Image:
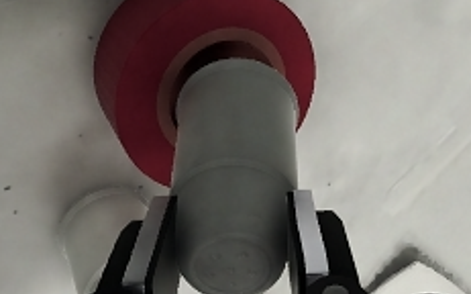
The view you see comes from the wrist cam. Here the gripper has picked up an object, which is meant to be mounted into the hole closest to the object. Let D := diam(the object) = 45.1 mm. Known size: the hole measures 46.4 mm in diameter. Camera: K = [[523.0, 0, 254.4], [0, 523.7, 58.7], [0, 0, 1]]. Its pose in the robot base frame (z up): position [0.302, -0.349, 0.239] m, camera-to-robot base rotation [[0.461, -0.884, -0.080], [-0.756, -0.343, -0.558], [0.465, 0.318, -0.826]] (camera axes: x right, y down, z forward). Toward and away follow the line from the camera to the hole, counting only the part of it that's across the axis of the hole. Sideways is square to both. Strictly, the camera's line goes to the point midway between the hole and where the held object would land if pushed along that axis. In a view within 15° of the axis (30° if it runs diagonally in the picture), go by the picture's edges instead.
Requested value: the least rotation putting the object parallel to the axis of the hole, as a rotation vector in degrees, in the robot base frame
[20, 19, 0]
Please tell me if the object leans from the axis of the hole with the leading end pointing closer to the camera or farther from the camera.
Farther
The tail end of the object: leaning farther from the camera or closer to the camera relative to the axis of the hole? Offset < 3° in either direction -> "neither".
Closer
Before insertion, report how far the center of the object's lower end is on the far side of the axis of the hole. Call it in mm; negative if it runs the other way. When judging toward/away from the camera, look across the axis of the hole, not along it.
-1.7
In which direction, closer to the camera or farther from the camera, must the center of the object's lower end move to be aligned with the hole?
Farther
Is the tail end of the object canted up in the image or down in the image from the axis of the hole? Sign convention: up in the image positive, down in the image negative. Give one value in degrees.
-24
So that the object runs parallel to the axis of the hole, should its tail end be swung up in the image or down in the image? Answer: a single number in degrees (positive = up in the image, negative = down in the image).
+24
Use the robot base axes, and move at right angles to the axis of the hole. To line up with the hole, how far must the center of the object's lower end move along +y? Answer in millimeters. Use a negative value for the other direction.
-2.0
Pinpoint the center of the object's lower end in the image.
(237, 111)
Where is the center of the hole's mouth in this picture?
(225, 95)
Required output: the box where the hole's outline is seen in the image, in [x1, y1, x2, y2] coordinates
[169, 40, 275, 148]
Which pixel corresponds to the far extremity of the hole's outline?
(258, 126)
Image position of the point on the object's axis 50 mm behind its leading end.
(233, 205)
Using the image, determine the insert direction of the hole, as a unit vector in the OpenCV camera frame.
[-0.47, -0.32, 0.83]
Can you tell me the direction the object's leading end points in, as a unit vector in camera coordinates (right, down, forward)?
[-0.01, -0.45, 0.89]
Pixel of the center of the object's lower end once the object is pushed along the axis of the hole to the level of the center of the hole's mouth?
(220, 95)
